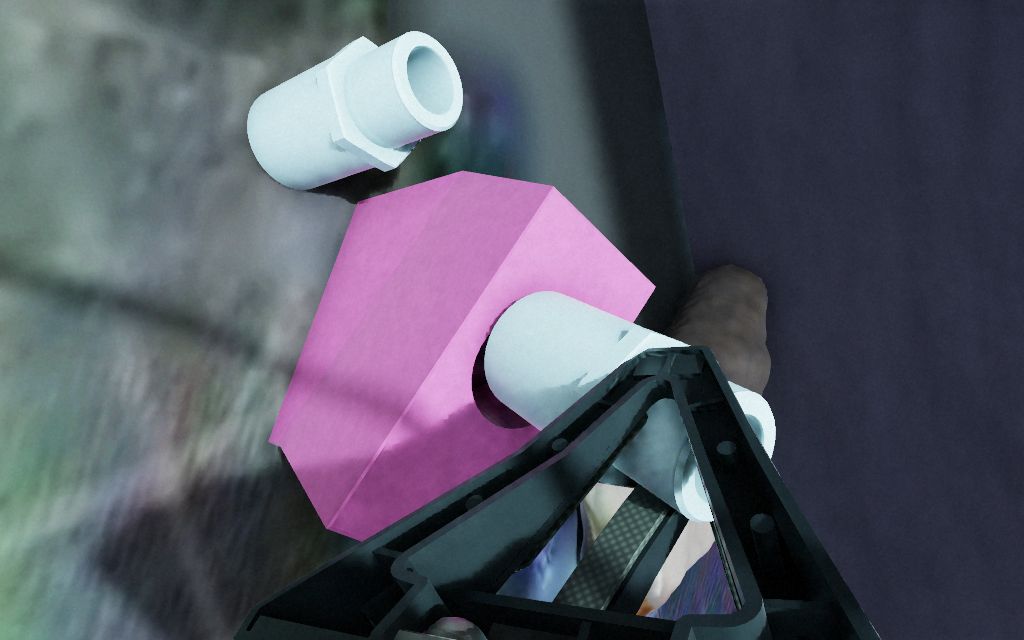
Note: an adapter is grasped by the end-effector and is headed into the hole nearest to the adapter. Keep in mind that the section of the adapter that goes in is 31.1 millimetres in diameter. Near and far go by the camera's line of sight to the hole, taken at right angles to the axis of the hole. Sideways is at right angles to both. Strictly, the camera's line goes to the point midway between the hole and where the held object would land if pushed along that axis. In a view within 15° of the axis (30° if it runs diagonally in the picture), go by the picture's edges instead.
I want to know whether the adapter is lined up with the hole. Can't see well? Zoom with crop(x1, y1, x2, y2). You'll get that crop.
crop(460, 160, 760, 460)
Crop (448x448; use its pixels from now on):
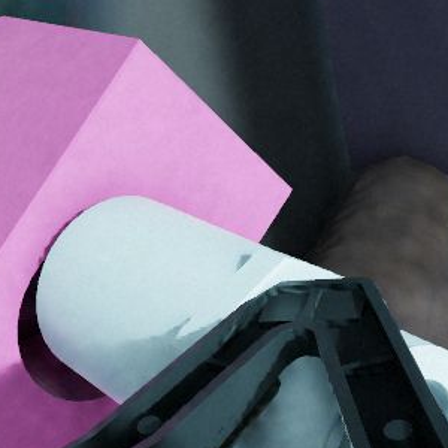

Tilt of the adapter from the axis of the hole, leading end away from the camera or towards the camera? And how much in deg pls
0°

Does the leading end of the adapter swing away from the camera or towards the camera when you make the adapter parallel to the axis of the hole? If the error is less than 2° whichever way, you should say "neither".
neither

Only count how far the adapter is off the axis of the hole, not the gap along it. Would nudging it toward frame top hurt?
Yes

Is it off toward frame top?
Yes

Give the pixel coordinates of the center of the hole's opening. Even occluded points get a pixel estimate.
(100, 313)

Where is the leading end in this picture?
(115, 285)

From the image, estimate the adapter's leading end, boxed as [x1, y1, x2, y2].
[34, 195, 188, 371]

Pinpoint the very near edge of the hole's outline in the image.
(32, 276)

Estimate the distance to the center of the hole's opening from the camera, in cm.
16.6 cm

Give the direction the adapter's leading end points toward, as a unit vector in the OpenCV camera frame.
[-0.52, -0.28, 0.81]

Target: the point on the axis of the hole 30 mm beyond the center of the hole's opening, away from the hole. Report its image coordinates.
(211, 381)

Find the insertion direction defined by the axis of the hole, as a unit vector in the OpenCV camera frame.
[-0.52, -0.27, 0.81]

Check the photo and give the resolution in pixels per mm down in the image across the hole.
5.9

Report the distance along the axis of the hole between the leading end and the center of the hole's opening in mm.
2.4 mm

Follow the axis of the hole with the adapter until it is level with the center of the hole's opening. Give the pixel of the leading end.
(108, 280)
